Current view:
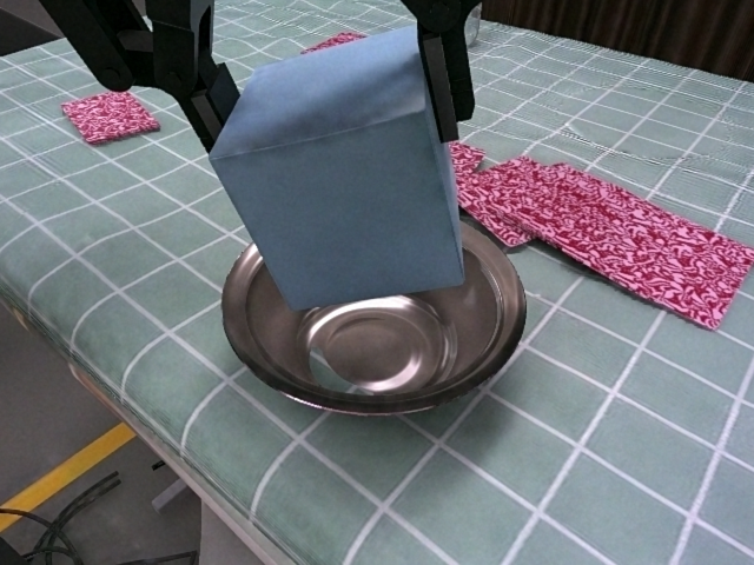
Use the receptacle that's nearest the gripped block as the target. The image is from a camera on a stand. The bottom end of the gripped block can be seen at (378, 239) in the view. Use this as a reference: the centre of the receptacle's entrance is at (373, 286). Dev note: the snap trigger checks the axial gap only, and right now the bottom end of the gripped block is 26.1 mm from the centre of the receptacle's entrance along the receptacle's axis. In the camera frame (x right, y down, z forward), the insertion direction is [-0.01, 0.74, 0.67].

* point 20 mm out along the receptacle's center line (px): (373, 251)
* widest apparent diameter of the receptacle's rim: 294 px
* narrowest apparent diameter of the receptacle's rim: 205 px
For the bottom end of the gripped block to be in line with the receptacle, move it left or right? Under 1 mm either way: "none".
left
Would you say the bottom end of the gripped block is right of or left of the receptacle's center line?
right
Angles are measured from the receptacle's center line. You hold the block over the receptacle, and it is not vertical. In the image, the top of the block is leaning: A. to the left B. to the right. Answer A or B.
A
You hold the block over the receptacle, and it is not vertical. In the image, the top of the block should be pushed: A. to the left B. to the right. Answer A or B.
B
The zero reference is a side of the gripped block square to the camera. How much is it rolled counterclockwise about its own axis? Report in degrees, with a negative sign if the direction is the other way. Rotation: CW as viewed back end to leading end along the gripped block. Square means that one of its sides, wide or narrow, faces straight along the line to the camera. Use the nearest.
-15
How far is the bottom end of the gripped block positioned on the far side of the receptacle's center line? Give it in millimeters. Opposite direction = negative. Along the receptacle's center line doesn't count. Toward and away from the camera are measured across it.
0.6
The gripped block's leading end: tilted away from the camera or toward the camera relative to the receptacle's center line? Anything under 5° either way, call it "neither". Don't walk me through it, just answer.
neither
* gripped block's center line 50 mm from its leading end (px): (341, 133)
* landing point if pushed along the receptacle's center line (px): (377, 285)
